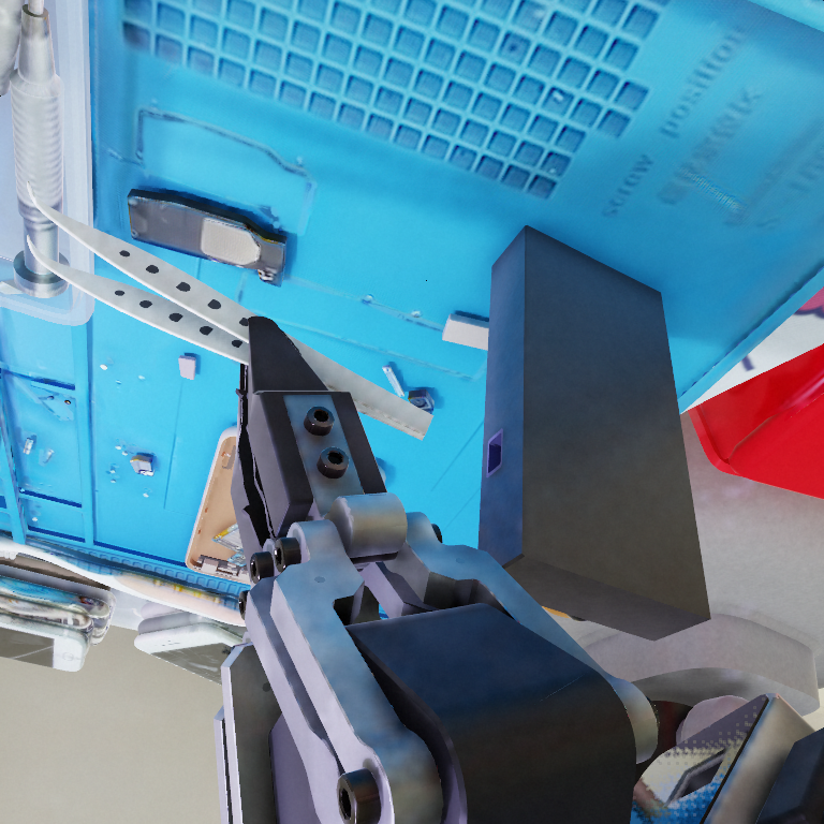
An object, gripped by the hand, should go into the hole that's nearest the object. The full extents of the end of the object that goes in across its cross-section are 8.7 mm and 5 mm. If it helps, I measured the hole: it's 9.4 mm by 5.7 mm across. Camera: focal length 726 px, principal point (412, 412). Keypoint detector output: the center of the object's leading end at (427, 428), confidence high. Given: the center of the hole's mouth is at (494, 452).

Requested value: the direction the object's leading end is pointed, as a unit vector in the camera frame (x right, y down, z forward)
[0.89, 0.45, 0.02]

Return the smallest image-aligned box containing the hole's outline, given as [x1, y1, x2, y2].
[487, 432, 501, 474]

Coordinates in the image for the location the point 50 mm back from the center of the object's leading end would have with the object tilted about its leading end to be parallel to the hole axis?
(225, 350)

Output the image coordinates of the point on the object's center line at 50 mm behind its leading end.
(240, 333)

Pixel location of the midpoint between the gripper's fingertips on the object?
(257, 326)

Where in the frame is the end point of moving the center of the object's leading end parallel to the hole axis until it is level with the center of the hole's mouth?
(494, 453)

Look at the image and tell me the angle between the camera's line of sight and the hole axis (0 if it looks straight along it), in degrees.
65°

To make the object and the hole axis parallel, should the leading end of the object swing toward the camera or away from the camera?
Away

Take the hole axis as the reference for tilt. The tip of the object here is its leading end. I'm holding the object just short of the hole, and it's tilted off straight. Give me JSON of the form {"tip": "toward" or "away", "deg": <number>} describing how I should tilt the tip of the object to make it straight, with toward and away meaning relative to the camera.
{"tip": "away", "deg": 17}

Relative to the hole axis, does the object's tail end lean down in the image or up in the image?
Up

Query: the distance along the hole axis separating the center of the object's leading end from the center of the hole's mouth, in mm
19 mm

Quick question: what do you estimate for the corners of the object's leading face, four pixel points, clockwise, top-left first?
(434, 414), (425, 433), (421, 441), (429, 422)

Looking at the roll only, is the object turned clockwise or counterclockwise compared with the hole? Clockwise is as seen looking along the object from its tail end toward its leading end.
Counterclockwise

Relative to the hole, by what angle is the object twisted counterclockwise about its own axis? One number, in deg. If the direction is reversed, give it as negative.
9
